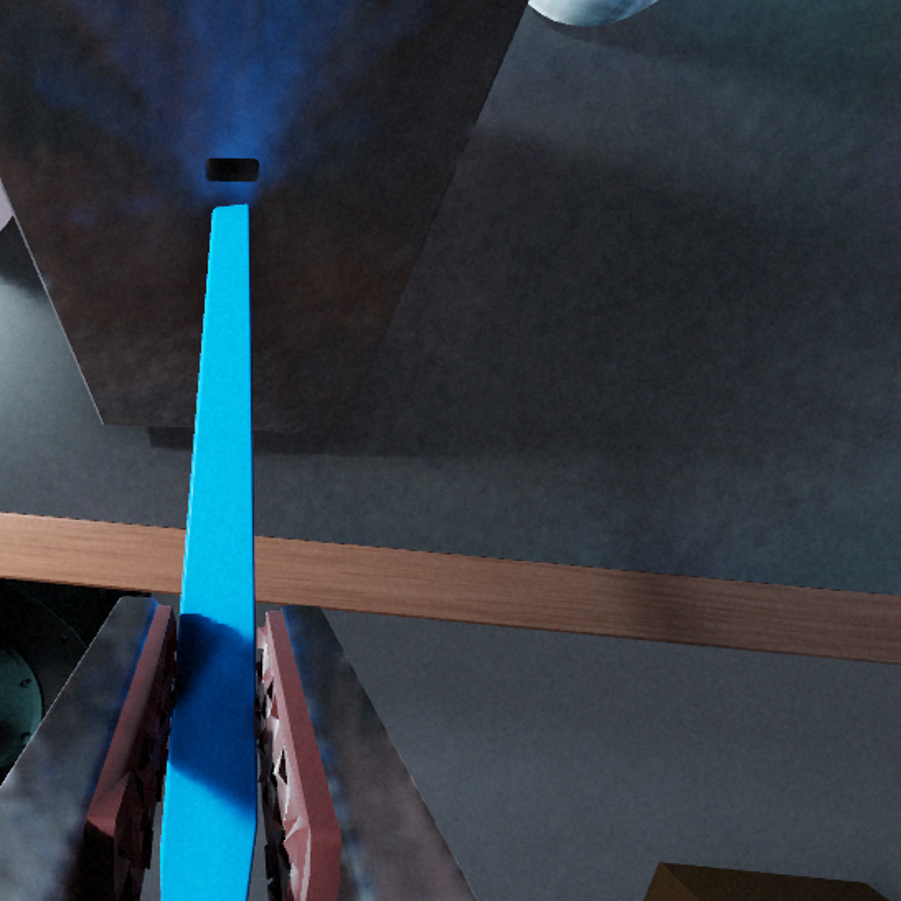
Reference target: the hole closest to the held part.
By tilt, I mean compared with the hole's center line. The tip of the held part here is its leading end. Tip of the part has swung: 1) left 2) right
1

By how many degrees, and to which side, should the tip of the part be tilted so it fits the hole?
2° to the right

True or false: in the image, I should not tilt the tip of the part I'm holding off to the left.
True

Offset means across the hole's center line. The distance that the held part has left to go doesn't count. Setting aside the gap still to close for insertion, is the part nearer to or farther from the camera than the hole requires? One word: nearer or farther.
farther

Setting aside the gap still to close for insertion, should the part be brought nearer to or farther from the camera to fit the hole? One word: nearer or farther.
nearer

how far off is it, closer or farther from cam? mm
farther, 5.0 mm

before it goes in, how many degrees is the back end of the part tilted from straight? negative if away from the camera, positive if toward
-5°
